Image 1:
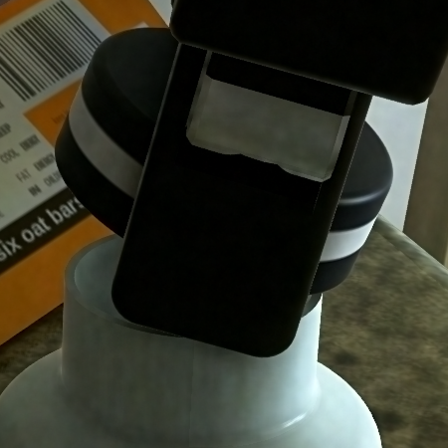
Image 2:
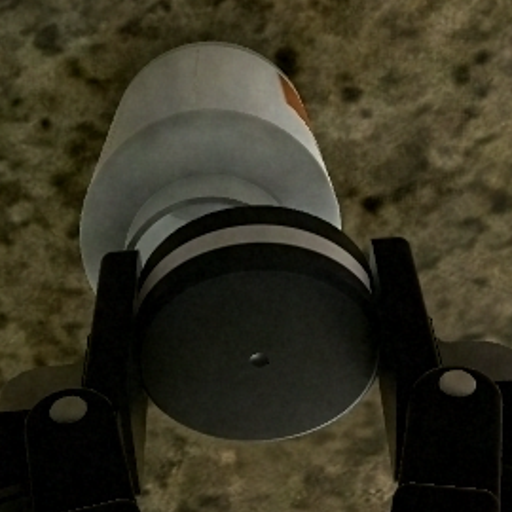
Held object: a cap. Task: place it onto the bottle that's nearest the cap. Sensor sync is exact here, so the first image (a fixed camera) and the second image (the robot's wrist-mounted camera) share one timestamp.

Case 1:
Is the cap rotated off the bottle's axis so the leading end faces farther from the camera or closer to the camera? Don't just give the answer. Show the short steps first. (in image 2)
Leading end at x=255, y=298
10 mm back along its center line: x=257, y=340
If it were straight, that would be at x=258, y=323
The difference has a component of 18.8 px farther from the camera
At about 5.79 px/mm, that's 18.8 / 5.79 = 3.2 mm
Its rear end leans asin(3.2 / 10) = 19° that way, so its leading end points closer to the camera
=> closer

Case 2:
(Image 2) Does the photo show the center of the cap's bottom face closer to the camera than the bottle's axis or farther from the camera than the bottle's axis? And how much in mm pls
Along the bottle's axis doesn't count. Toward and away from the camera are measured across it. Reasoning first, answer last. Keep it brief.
Image 2: leading end at x=255, y=298, bottle at x=211, y=283
Image 1: leading end at x=204, y=205, bottle at x=194, y=279
Let g be the gap along the axis, d the offset away from image 2's camera, and s the offset to the right in image 2
s ≈ 7.4 mm
In image 2 it looks 2.4 mm out along the axis: 0.37 g + 0.93 d - 0.05 s = 2.4
In image 1 it looks 9.2 mm out along the axis: 0.9 g - 0.03 d + 0.44 s = 9.2
Solving: g = 6.6 mm, d = 0.3 mm
=> farther, 0.3 mm
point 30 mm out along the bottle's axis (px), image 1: x=207, y=50
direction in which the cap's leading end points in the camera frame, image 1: [-0.42, 0.81, 0.41]
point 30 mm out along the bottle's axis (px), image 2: x=210, y=361
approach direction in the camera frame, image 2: [-0.05, -0.28, 0.96]
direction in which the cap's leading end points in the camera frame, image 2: [-0.04, -0.58, 0.82]
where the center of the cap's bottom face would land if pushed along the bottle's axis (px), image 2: x=254, y=283
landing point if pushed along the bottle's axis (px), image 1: x=202, y=254

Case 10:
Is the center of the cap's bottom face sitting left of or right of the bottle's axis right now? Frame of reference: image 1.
right
